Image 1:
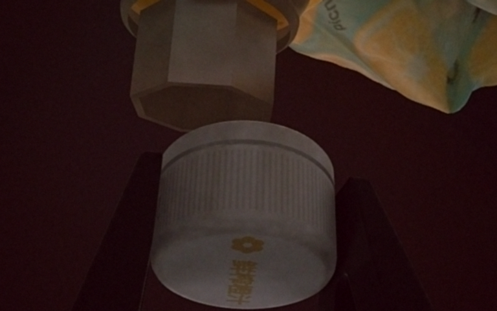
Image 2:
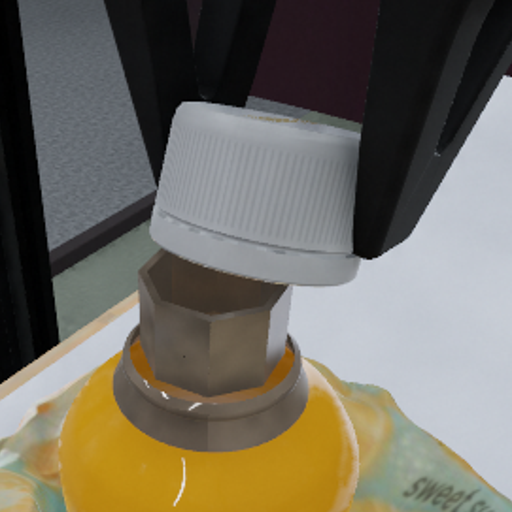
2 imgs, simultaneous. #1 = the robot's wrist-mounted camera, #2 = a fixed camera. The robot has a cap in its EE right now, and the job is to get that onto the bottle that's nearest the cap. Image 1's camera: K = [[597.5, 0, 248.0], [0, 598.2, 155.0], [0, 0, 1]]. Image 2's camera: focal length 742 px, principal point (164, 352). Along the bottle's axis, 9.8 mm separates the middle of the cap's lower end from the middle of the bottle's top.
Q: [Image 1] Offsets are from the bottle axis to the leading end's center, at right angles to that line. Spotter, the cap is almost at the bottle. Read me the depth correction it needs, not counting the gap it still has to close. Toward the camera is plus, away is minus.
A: +5.4 mm

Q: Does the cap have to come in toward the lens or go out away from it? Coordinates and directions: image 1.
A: in

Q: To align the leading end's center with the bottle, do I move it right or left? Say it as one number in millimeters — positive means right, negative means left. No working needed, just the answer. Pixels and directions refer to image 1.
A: -8.5

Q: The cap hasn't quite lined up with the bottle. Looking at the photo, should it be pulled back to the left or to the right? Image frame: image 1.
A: It should be pulled back to the left.

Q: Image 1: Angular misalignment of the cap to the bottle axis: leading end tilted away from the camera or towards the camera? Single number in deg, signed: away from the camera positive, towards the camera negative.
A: 21

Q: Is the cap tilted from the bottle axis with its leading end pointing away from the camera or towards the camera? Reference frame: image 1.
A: Away

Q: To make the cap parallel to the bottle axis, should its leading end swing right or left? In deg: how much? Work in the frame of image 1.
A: 1° right
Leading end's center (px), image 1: (246, 176)
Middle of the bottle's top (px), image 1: (202, 111)
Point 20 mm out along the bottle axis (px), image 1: (193, 224)
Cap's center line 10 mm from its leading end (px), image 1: (244, 224)
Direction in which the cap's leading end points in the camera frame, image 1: [0.02, -0.79, 0.61]
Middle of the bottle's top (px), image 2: (215, 274)
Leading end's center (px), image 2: (251, 252)
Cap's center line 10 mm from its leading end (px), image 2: (267, 186)
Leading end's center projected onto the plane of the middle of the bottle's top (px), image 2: (247, 305)
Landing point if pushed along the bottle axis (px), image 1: (249, 124)
